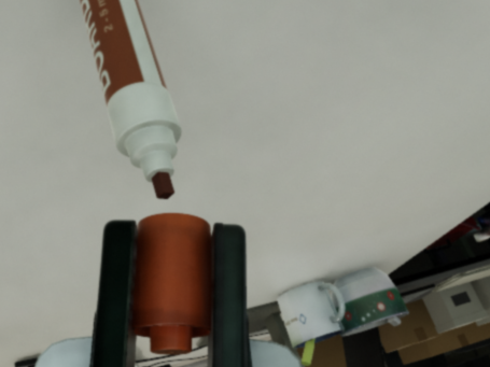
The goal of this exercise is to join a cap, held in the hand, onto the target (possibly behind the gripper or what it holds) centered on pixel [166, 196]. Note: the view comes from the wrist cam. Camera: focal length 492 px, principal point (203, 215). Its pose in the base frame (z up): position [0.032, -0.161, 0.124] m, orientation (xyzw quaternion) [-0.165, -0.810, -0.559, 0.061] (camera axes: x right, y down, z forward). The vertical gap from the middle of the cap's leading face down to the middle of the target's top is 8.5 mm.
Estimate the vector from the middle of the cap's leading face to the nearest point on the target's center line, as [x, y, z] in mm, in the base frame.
[-0.3, -0.3, 0.0]

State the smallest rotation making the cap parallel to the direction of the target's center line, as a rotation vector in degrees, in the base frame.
[-4, -16, 0]

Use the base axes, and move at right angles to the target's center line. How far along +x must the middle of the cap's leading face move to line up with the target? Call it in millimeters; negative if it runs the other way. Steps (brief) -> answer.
Move right ≈ 0.2 mm, along [-0.99, 0.16, 0.00]
Move farther from the camera ≈ -0.3 mm, along [0.16, 0.99, 0.00]
x: 0.2 × -0.99 + -0.3 × 0.16 = -0.2 mm
Answer: -0.2

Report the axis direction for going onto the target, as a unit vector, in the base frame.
[0.00, 0.00, -1.00]

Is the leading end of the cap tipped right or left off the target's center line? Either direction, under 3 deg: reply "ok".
right

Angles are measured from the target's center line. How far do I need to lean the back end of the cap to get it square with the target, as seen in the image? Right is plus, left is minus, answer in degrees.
16°
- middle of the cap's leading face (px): (174, 226)
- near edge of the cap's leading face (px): (169, 212)
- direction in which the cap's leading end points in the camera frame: [0.00, -0.92, 0.39]
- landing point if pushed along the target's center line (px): (165, 196)
